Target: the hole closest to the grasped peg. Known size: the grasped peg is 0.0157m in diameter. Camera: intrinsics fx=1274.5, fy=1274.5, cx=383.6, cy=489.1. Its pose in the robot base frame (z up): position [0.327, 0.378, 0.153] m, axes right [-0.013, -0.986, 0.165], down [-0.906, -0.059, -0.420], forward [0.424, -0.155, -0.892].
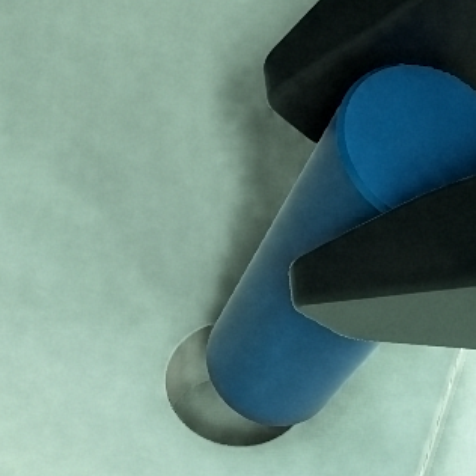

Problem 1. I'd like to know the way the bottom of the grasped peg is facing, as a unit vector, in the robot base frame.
[0.13, 0.18, -0.97]

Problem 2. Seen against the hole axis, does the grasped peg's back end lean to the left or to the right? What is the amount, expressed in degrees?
Right, 11.2°

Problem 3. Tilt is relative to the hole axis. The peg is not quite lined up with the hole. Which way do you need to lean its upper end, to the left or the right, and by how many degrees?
To the left, 11.2°

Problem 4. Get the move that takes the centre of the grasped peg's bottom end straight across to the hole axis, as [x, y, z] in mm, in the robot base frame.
[-0.2, 3.6, 0.0]

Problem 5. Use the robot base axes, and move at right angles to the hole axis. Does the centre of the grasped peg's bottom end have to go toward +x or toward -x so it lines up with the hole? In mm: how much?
-x, 0.2 mm

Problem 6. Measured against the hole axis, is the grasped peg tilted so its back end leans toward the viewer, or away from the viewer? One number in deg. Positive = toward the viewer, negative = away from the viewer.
6.7

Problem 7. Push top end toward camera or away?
away

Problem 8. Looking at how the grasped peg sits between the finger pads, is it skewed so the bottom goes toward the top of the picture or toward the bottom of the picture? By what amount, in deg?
Up, 1.0°

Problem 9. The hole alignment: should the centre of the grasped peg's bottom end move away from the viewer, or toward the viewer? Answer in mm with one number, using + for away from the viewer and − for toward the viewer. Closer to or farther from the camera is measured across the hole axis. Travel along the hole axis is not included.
-0.6

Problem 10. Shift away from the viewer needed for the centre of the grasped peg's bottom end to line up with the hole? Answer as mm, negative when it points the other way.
-0.6
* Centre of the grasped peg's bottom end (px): x=271, y=363
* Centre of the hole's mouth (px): x=238, y=381
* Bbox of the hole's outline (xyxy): [166, 321, 308, 445]
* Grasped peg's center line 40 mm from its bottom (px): x=391, y=197
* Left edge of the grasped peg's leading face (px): x=205, y=347
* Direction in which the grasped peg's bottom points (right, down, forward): [-0.34, 0.28, 0.90]
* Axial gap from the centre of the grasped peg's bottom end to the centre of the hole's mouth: 4.4 mm
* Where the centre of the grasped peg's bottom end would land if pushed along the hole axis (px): x=268, y=382
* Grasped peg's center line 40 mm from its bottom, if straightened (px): x=310, y=133
